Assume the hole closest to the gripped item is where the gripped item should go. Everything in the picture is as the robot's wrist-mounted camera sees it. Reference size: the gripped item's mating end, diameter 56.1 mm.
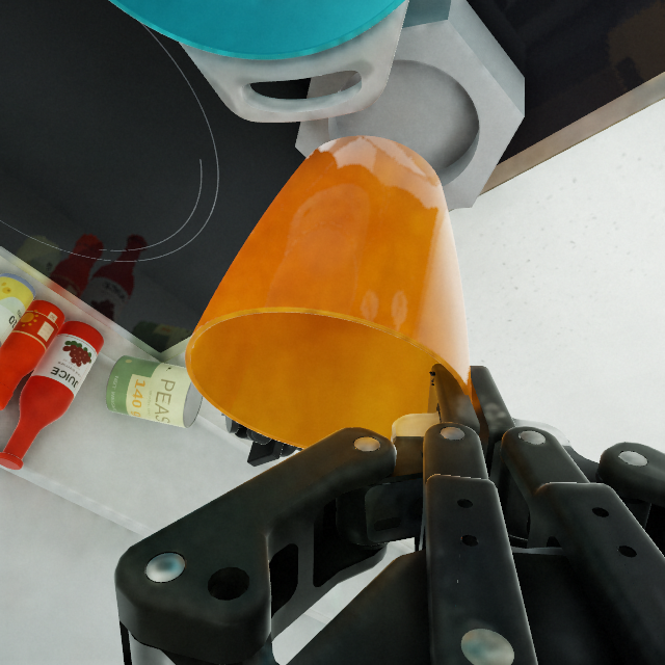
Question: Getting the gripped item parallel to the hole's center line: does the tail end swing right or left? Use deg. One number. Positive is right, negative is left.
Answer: -1

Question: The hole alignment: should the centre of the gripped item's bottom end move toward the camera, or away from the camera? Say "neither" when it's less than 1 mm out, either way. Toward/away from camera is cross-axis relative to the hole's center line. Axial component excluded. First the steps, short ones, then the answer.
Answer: Leading end at (369, 195), hole at (402, 133)
Gap along the axis ≈ 37.6 mm
Pushed straight in, it lands at (385, 133)
Its miss has a component of 3.4 px away from the camera
Scale that way ≈ 2.33 px/mm
Offset = 3.4 / 2.33 = 1.5 mm
So: Toward

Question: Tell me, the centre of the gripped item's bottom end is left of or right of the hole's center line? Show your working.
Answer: Leading end at (369, 195), hole at (402, 133)
Gap along the axis ≈ 37.6 mm
Pushed straight in, it lands at (385, 133)
Its miss has a component of 16.3 px left
Scale that way ≈ 2.64 px/mm
Offset = 16.3 / 2.64 = 6.2 mm
So: Left

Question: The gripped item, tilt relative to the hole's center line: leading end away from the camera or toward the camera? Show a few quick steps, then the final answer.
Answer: Leading end at (369, 195)
50 mm back along its center line: (342, 311)
If it were straight, that would be at (341, 303)
The difference has a component of 8.5 px away from the camera
At about 2.2 px/mm, that's 8.5 / 2.2 = 3.9 mm
Its tail end leans asin(3.9 / 50) = 4° that way, so its leading end points toward the camera
So: Toward
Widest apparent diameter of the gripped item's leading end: 149 px
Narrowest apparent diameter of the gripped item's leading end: 111 px
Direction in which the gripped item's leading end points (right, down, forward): [0.19, -0.81, 0.55]
